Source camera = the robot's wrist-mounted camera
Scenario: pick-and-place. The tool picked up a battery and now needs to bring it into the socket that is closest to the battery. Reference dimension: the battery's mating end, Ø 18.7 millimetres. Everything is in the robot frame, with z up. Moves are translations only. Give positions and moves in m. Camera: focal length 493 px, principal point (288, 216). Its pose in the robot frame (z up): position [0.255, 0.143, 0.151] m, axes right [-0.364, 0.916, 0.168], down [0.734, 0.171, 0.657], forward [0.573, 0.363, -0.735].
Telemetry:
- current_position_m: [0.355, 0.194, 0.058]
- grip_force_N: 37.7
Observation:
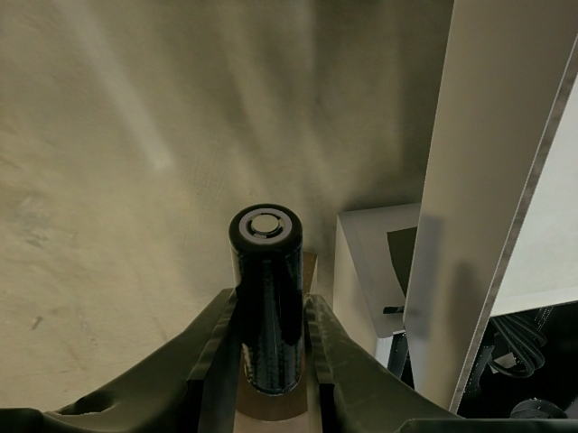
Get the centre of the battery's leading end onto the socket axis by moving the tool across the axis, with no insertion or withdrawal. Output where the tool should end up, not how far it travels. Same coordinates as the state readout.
[0.355, 0.195, 0.049]
